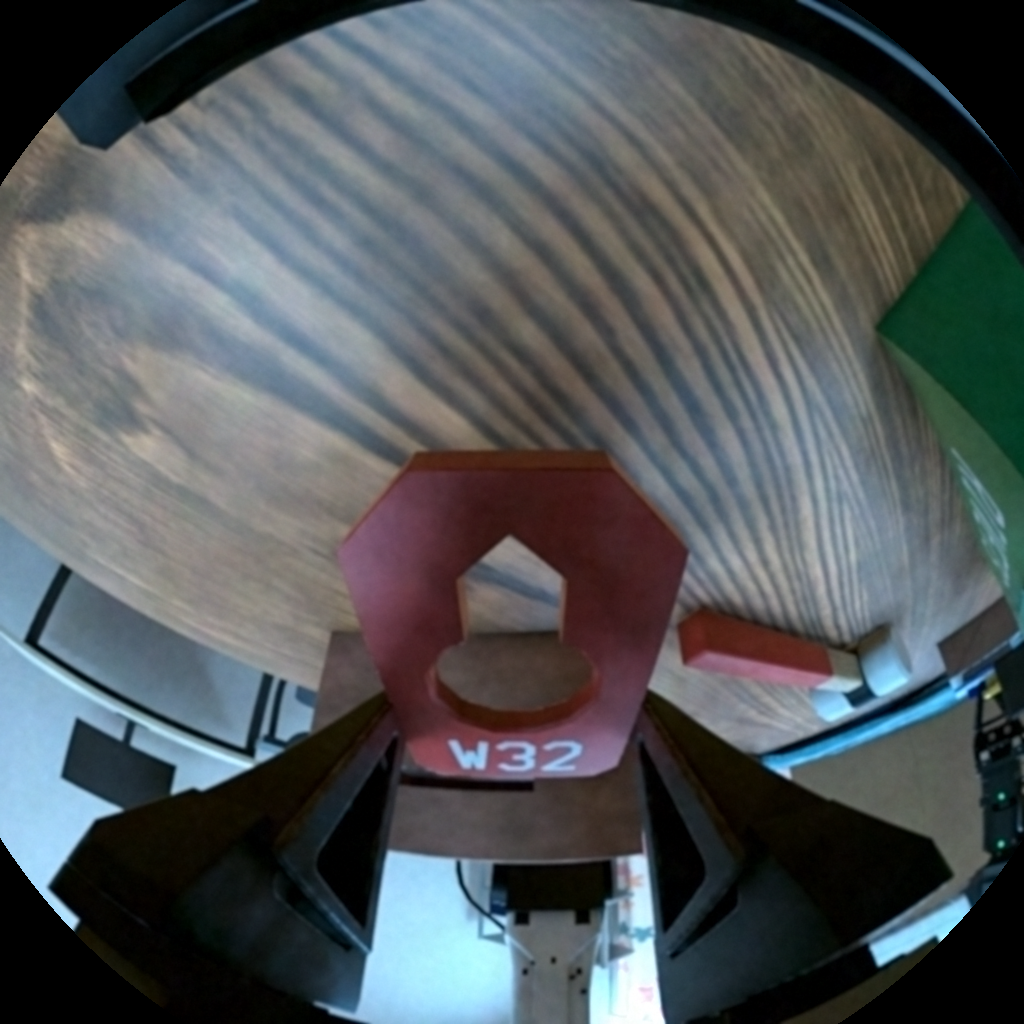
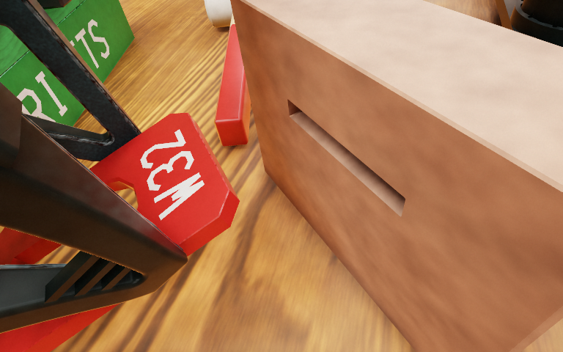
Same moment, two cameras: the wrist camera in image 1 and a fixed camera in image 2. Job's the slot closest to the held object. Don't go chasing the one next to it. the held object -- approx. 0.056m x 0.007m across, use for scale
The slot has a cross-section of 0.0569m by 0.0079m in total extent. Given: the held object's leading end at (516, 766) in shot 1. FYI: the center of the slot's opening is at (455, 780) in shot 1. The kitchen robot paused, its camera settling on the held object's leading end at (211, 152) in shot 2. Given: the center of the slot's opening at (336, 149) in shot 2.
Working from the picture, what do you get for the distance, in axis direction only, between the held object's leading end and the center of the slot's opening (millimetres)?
33

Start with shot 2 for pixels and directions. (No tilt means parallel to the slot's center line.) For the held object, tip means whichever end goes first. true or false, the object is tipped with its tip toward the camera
true

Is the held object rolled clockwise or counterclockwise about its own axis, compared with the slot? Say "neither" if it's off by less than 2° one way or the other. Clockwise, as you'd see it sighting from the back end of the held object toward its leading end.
neither

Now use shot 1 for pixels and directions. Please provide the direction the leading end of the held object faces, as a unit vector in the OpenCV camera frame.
[0.02, 0.86, 0.51]

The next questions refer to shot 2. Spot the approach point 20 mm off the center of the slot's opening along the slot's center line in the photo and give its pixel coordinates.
(281, 177)

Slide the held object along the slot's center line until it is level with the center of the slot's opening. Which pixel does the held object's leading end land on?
(293, 114)

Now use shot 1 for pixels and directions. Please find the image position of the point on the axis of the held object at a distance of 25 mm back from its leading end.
(515, 725)

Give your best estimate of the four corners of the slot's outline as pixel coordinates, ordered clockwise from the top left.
(384, 764), (533, 771), (534, 791), (382, 783)

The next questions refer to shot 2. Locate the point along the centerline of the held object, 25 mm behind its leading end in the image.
(148, 195)

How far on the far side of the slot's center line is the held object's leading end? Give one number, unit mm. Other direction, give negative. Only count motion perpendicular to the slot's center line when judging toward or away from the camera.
+19

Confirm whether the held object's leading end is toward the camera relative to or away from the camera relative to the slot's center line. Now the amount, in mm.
19 mm away

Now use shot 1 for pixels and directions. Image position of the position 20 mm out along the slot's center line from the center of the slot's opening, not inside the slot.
(442, 773)

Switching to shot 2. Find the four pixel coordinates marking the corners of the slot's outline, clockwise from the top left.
(287, 98), (405, 198), (401, 217), (289, 116)

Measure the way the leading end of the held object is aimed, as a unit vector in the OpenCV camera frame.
[0.82, -0.57, 0.02]

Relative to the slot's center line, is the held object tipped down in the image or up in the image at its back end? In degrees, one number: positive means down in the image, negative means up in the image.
+8.9

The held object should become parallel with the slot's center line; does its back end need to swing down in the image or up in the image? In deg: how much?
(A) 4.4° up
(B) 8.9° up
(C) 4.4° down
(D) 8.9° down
B

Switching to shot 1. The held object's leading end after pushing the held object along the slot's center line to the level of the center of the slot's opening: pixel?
(524, 778)

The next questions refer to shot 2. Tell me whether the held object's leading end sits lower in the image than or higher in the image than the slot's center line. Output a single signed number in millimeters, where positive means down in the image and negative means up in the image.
-17

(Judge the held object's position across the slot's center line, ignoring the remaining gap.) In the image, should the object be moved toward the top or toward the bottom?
Bottom
